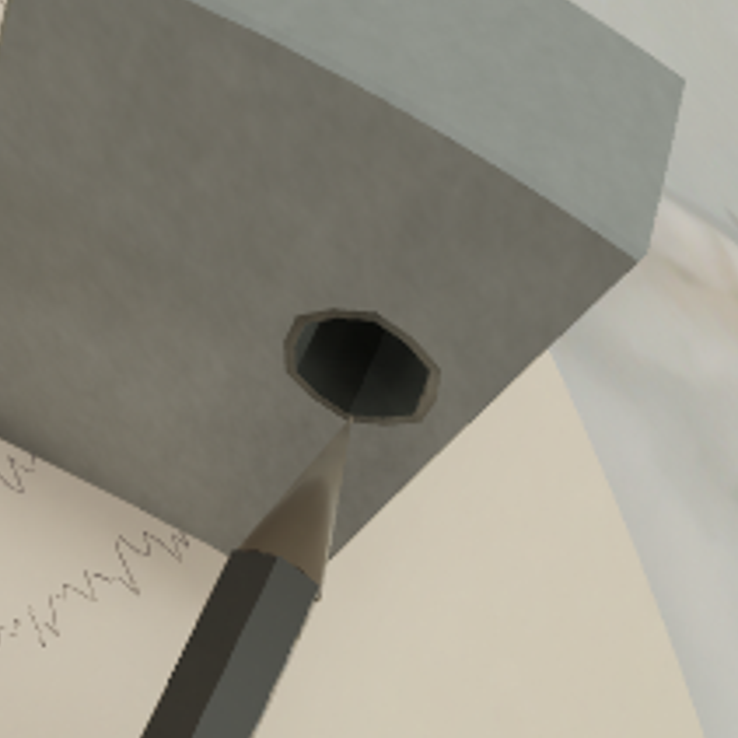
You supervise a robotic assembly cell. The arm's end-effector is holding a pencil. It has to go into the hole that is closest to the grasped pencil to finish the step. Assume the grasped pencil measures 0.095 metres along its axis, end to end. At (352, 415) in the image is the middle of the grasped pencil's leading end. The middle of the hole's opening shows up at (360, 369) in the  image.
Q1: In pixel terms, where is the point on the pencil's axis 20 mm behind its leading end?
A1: (244, 641)
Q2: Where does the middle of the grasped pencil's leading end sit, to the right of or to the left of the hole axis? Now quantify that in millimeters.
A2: Right, 0.8 mm
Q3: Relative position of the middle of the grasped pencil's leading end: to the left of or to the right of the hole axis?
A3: Right
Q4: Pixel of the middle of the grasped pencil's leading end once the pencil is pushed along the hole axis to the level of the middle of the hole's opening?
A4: (365, 387)
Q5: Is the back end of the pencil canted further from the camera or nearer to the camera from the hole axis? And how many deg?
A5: Further, 4 degrees
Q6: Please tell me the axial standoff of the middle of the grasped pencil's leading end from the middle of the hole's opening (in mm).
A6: 3.0 mm
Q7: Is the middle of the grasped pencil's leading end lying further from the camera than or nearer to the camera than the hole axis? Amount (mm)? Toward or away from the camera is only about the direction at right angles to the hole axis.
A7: Further, 1.6 mm
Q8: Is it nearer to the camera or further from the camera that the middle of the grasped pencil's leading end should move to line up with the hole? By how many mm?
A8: Nearer, 1.6 mm
